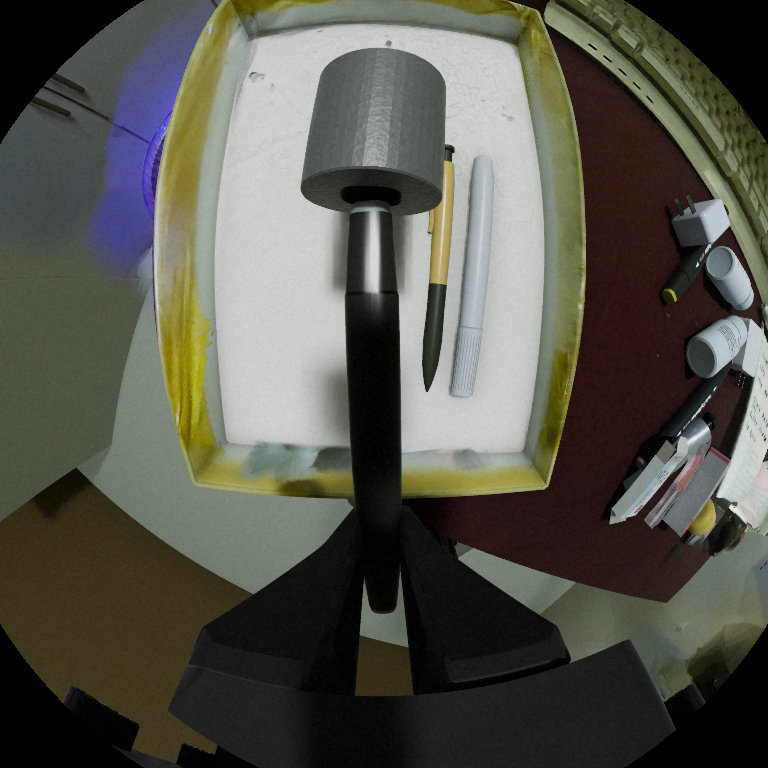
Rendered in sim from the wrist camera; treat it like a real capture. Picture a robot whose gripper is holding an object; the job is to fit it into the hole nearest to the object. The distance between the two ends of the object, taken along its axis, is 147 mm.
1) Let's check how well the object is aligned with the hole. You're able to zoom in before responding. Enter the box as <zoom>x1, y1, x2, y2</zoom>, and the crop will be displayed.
<zoom>250, 170, 530, 450</zoom>
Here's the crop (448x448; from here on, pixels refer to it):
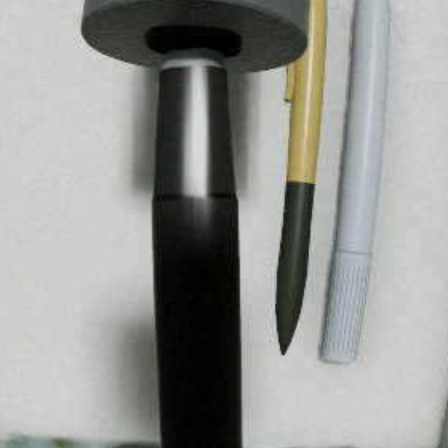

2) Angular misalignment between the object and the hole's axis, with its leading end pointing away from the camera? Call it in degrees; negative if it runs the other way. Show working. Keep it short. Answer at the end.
Leading end at [193, 57]
50 mm back along its center line: [199, 339]
If it were straight, that would be at [172, 338]
The difference has a component of 1.6 px nearer to the camera
At about 1.36 px/mm, that's 1.6 / 1.36 = 1.2 mm
Its tail end leans asin(1.2 / 50) = 1° that way, so its leading end points further from the camera
=> +1

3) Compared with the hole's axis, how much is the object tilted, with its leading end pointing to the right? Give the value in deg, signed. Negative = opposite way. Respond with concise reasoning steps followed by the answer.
Leading end at [193, 57]
50 mm back along its center line: [199, 339]
If it were straight, that would be at [172, 338]
The difference has a component of 26.9 px to the right
At about 5.64 px/mm, that's 26.9 / 5.64 = 4.8 mm
Its tail end leans asin(4.8 / 50) = 6° that way, so its leading end points to the left
=> -6

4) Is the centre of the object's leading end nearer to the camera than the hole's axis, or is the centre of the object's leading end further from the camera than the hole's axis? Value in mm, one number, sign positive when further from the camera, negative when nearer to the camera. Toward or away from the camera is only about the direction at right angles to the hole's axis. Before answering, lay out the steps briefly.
Leading end at [193, 57], hole at [193, 42]
Gap along the axis ≈ 2.3 mm
Pushed straight in, it lands at [194, 46]
Its miss has a component of 3.0 px further from the camera
Scale that way ≈ 1.86 px/mm
Offset = 3.0 / 1.86 = 1.6 mm
=> +1.6
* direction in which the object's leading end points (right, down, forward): [-0.02, -0.97, -0.23]
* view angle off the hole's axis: 70°
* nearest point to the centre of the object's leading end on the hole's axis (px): [192, 55]
